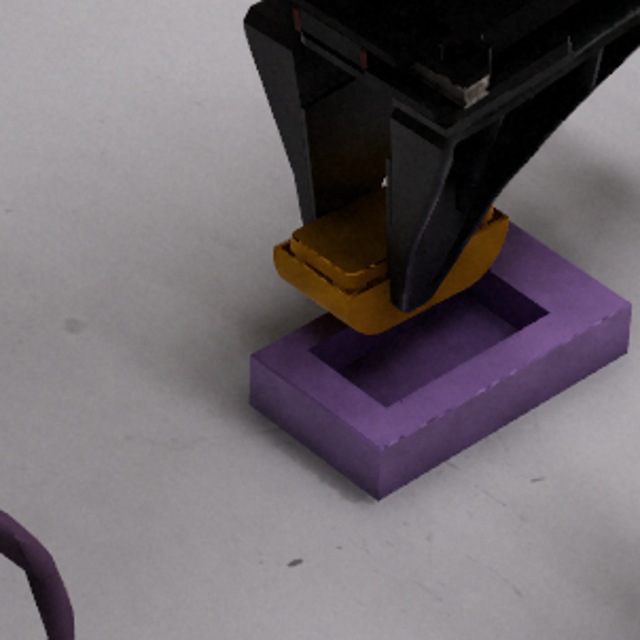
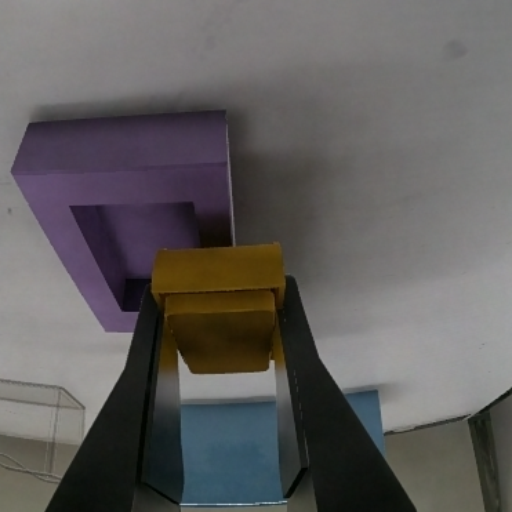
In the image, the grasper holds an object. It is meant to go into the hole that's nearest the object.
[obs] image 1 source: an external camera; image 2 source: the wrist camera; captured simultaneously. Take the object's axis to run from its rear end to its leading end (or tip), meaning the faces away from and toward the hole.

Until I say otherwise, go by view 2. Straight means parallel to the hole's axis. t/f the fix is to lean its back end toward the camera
true

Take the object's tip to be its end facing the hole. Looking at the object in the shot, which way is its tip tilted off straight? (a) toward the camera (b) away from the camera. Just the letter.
a

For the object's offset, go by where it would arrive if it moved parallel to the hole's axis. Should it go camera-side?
Yes.

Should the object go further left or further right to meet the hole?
left

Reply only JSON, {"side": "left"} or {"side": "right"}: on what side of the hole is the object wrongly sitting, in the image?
{"side": "right"}

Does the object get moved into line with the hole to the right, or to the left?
left
